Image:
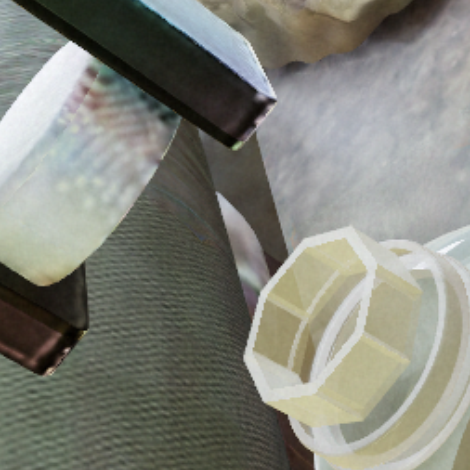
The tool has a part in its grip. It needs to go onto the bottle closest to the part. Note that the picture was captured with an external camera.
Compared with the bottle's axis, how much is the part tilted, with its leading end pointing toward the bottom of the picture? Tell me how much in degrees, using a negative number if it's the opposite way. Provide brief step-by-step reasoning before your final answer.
Leading end at (110, 175)
10 mm back along its center line: (33, 124)
If it were straight, that would be at (34, 130)
The difference has a component of 5.2 px toward the top of the picture
At about 9.9 px/mm, that's 5.2 / 9.9 = 0.5 mm
Its back end leans asin(0.5 / 10) = 3° that way, so its leading end points toward the bottom of the picture
=> 3
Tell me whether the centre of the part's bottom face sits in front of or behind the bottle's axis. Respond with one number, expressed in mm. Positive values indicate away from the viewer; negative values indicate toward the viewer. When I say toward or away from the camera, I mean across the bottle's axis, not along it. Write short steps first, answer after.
Leading end at (110, 175), bottle at (308, 311)
Gap along the axis ≈ 27.4 mm
Pushed straight on, it lands at (293, 281)
Its miss has a component of 27.6 px away from the viewer
Scale that way ≈ 4.89 px/mm
Offset = 27.6 / 4.89 = 5.6 mm
=> 5.6
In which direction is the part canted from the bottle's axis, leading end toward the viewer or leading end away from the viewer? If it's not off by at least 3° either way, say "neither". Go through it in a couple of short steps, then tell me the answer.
Leading end at (110, 175)
10 mm back along its center line: (33, 124)
If it were straight, that would be at (34, 130)
The difference has a component of 5.4 px away from the viewer
At about 3.43 px/mm, that's 5.4 / 3.43 = 1.6 mm
Its back end leans asin(1.6 / 10) = 9° that way, so its leading end points toward the viewer
=> Toward
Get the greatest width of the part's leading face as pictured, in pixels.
258
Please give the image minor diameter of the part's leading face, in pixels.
67
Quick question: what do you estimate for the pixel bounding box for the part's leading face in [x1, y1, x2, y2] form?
[32, 71, 190, 287]
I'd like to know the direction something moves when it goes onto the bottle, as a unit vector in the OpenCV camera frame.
[0.68, 0.54, 0.49]
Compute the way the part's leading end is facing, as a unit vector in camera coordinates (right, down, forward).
[0.73, 0.59, 0.34]
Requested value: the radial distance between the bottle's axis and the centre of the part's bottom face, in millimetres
6.0
